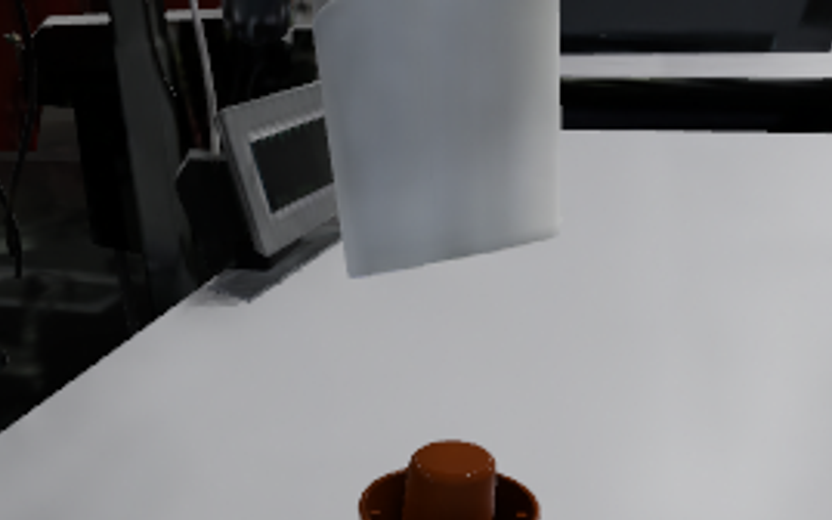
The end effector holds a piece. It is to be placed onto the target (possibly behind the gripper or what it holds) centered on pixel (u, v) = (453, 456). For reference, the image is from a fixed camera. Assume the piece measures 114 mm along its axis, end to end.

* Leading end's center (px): (451, 258)
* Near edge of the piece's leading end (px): (445, 263)
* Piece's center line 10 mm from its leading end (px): (439, 106)
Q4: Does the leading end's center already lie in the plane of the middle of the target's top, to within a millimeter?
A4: No
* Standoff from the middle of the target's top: 0.0172 m
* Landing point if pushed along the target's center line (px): (436, 456)
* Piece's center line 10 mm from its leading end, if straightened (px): (463, 103)
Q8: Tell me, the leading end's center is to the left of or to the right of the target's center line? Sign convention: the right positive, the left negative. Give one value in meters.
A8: -0.0017
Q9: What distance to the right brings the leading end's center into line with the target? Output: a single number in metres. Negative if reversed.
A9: 0.0017
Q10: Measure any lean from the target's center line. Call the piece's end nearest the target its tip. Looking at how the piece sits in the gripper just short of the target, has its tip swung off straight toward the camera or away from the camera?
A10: Its tip has swung 11.4° toward the camera.
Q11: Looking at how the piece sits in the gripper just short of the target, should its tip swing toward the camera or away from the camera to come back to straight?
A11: Its tip should swing 11.4° away from the camera.
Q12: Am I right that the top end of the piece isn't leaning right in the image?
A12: Yes
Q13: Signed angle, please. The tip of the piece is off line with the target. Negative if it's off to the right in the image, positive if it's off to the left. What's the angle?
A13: -10.3°
